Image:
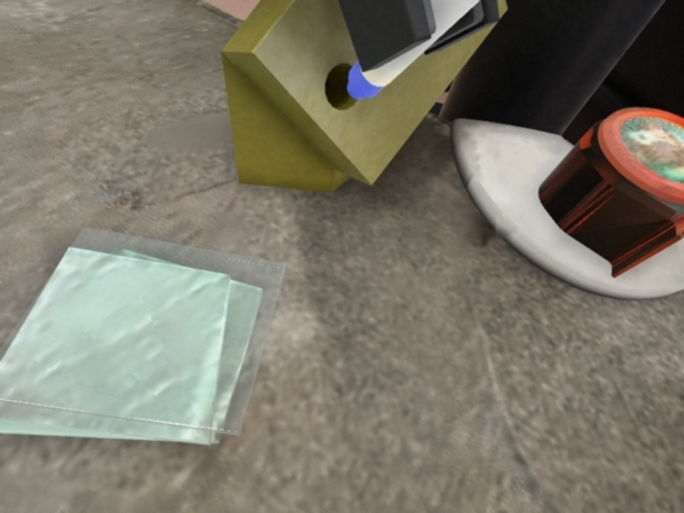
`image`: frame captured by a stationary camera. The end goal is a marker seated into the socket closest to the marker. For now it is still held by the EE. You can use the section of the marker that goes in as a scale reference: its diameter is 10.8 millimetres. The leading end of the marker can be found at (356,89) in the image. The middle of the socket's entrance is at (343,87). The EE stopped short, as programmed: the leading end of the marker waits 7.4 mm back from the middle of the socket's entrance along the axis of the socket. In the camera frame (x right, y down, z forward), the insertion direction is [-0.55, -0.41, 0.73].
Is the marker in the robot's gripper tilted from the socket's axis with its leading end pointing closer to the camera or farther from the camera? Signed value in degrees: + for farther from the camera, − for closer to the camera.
11

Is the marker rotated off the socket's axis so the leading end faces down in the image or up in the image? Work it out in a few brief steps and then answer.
Leading end at (356,89)
10 mm back along its center line: (371,73)
If it were straight, that would be at (375,92)
The difference has a component of 17.9 px up in the image
At about 3.73 px/mm, that's 17.9 / 3.73 = 4.8 mm
Its rear end leans asin(4.8 / 10) = 29° that way, so its leading end points down in the image
Answer: Down

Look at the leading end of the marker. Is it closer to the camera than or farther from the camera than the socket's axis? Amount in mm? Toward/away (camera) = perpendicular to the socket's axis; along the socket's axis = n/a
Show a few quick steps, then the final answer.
Leading end at (356,89), socket at (343,87)
Gap along the axis ≈ 7.4 mm
Pushed straight in, it lands at (343,87)
Its miss has a component of 0.1 px farther from the camera
Scale that way ≈ 2.51 px/mm
Offset = 0.1 / 2.51 = 0.0 mm
Answer: 0.0 mm
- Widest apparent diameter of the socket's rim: 48 px
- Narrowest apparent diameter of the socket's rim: 36 px
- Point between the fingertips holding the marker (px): (424,33)
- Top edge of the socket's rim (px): (346,63)
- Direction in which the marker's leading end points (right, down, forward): [-0.41, 0.06, 0.91]
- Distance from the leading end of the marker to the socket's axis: 0.1 mm
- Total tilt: 30 degrees
